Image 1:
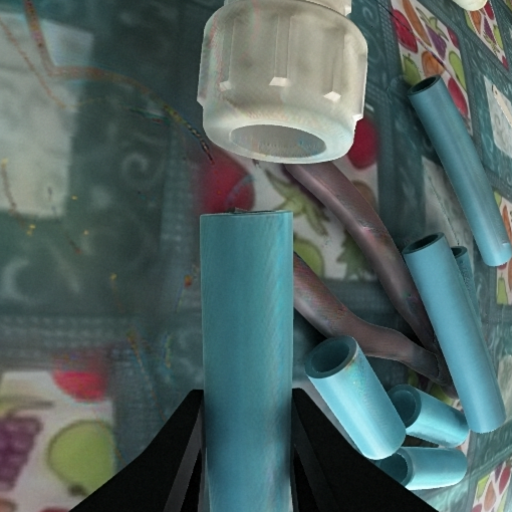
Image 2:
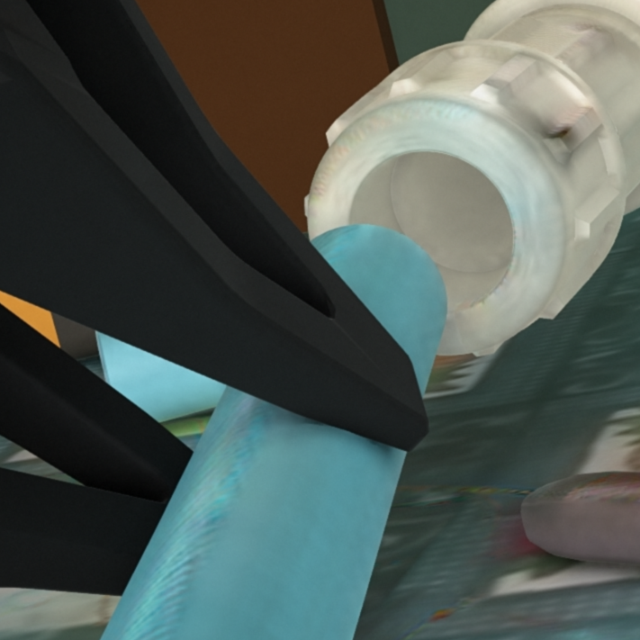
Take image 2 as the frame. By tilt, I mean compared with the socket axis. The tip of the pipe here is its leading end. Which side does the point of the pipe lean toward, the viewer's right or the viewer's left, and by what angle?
The viewer's left, 12°
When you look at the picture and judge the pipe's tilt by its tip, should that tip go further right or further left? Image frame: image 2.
The tip should go further right.
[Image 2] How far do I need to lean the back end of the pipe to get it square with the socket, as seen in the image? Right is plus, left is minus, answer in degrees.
-12°
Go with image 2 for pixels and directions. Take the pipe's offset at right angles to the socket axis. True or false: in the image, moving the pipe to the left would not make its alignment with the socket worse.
False
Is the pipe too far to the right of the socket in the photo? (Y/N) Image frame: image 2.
N
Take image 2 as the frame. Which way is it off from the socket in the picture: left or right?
Left
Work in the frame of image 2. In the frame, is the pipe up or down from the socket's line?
It's down from the line in the frame.
